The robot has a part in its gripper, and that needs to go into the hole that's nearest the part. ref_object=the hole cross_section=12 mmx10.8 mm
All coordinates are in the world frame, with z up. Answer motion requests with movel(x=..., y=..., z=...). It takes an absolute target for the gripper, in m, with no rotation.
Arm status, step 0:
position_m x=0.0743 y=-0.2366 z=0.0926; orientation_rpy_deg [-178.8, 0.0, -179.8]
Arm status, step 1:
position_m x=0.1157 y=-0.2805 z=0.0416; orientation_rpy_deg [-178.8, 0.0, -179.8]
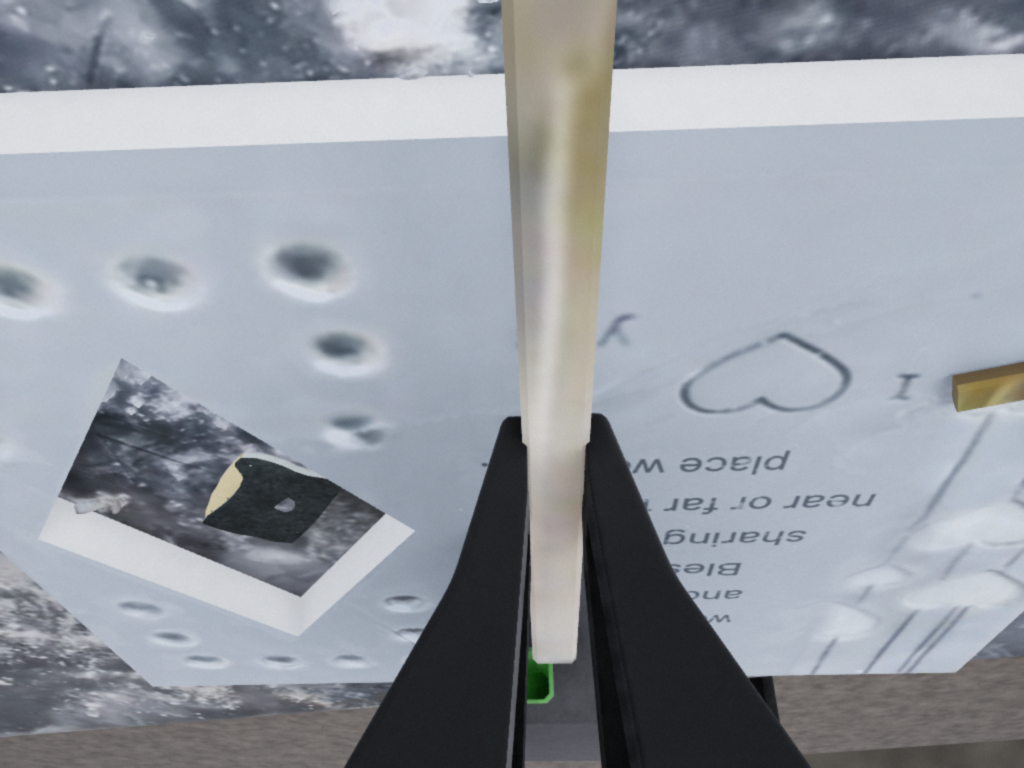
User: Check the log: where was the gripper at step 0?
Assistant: x=0.0743 y=-0.2366 z=0.0926
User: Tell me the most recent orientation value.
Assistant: [-178.8, 0.0, -179.8]
